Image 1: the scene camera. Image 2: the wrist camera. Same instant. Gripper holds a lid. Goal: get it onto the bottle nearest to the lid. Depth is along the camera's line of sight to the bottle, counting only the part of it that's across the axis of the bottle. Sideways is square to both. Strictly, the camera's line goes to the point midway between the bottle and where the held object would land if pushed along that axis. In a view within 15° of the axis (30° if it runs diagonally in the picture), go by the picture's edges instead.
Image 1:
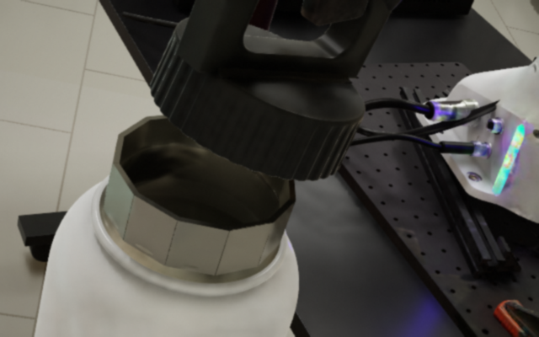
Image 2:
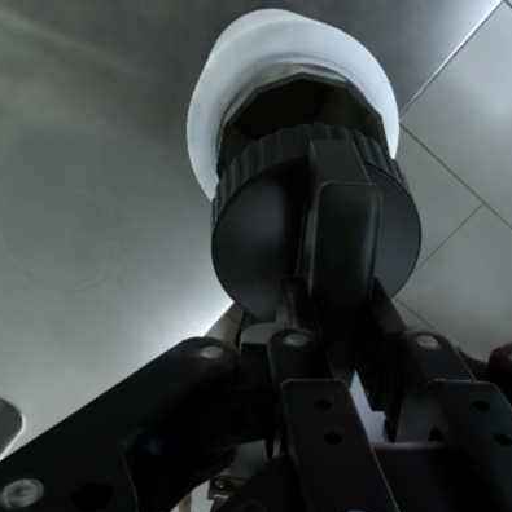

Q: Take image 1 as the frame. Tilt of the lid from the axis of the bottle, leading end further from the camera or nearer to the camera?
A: Nearer

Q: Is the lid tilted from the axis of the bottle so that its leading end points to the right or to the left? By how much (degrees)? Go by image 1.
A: Left, 7 degrees

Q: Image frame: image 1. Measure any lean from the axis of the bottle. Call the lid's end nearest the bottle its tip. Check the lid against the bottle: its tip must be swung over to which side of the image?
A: Right

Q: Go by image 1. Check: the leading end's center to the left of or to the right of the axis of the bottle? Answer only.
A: Right

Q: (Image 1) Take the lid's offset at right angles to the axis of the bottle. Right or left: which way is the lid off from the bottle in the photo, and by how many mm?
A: Right, 8.4 mm

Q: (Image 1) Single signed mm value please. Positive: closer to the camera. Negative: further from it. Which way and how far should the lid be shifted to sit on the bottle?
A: 12.4

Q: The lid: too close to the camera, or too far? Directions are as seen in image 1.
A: Too far
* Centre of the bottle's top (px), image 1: [207, 167]
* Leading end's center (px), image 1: [247, 122]
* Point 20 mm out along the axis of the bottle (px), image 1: [221, 117]
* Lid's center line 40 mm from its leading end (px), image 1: [296, 16]
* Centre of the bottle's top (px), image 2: [303, 166]
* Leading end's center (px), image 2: [309, 218]
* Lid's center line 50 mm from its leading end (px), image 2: [327, 309]
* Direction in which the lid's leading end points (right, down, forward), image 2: [-0.04, -0.64, 0.76]
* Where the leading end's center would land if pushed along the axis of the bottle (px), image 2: [305, 206]
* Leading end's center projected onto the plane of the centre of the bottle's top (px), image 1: [237, 154]

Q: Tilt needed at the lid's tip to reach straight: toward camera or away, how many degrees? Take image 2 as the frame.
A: Away, 11°

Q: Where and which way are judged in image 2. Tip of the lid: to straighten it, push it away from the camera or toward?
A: Away
